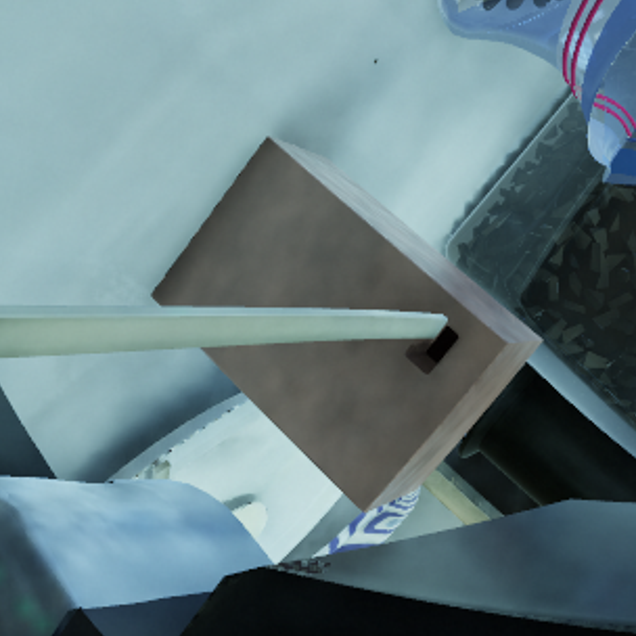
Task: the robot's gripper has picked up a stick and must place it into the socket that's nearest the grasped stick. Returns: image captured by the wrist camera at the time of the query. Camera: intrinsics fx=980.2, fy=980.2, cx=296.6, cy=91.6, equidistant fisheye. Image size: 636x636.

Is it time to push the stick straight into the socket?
No. Twist the stick 2 deg clockwise, as seen from its tail end. Shift the stick 4.2 mm toward the bottom of the picture and 3.1 mm away from the viewer. Then push it straight in.
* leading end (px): (438, 326)
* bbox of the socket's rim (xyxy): [403, 314, 460, 376]
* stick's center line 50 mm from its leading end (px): (348, 334)
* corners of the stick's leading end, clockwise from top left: (442, 313), (449, 319), (434, 338), (428, 333)
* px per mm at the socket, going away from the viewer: 4.3
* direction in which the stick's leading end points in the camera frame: [0.44, 0.19, 0.88]
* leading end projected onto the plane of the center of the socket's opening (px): (444, 326)
